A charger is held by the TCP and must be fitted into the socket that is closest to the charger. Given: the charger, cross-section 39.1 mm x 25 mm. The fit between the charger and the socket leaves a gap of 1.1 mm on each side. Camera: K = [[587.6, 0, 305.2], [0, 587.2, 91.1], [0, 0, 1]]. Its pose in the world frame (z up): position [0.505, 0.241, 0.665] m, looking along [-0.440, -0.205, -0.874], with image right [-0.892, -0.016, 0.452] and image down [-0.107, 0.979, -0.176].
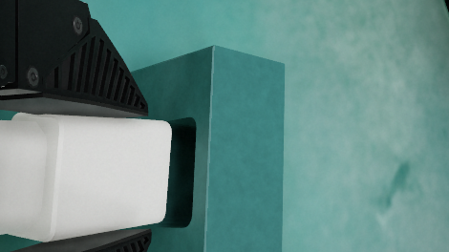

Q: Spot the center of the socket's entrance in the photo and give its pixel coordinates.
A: (173, 172)

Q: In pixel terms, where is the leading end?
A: (145, 169)

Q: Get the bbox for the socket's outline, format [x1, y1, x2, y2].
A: [150, 115, 197, 228]

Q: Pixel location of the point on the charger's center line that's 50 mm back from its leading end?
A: (35, 175)

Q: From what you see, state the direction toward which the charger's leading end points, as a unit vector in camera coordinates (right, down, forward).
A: [0.45, 0.08, 0.89]

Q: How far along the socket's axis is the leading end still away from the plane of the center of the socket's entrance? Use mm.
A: 6 mm

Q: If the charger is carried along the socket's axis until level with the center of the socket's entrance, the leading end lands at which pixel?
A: (158, 170)

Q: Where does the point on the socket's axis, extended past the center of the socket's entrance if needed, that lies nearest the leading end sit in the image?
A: (160, 171)

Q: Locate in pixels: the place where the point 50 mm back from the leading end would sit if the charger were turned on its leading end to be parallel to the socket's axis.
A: (11, 159)

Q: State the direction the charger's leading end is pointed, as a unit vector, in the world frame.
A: [-0.80, -0.11, -0.59]

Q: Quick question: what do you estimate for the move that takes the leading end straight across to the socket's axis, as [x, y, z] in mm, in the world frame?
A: [-3.6, 1.2, 10.3]

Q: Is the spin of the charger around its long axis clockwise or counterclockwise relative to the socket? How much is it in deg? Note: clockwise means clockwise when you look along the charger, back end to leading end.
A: clockwise, 7.9°

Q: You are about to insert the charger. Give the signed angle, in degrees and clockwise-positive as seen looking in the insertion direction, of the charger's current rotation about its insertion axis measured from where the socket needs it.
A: +7.9°

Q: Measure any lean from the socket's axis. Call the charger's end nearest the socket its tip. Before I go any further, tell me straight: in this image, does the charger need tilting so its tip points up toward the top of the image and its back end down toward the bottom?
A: No

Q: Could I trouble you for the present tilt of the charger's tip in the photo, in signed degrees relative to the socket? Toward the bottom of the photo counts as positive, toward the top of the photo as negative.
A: -5.0°

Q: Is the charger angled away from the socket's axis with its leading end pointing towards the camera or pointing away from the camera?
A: away

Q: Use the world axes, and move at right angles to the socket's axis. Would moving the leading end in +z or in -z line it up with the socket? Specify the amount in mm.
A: +z, 10 mm

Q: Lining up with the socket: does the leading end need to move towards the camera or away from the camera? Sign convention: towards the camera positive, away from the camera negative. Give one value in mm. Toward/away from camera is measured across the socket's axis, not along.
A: 11

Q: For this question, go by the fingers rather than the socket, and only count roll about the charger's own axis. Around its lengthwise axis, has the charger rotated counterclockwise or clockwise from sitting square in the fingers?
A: clockwise

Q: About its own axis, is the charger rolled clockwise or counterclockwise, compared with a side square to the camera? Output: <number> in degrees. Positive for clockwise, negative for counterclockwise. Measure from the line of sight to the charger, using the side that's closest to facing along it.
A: 7.5

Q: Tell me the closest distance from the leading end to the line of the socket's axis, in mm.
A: 11 mm
